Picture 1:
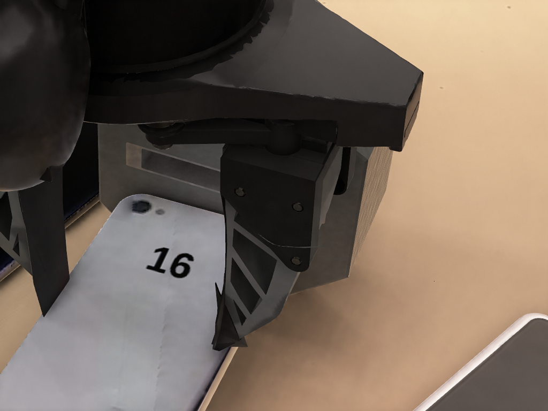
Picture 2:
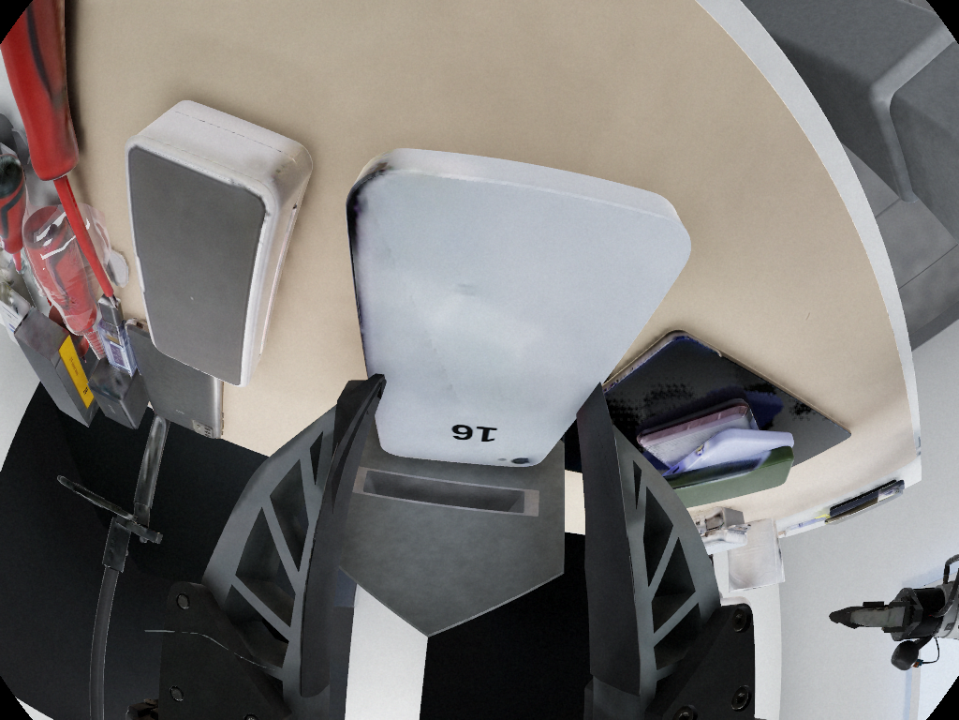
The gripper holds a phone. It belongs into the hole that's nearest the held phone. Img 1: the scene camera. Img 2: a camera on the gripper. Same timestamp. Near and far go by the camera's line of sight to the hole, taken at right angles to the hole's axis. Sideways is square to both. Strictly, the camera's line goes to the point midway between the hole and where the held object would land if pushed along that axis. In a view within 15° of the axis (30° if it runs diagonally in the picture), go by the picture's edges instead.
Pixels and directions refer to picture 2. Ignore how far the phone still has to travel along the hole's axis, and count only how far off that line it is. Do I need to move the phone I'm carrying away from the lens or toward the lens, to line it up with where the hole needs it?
I need to move it toward the lens.
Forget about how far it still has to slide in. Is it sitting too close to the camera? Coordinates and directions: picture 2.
No
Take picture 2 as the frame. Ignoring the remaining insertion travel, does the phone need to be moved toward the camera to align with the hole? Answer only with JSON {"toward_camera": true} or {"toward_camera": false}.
{"toward_camera": true}
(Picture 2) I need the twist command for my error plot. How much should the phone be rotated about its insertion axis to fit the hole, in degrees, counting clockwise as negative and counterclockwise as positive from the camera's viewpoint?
-3°
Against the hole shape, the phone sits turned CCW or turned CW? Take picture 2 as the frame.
CCW
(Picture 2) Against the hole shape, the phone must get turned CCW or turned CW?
CW
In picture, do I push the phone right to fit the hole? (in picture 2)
No
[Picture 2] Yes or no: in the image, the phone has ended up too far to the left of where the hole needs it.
No
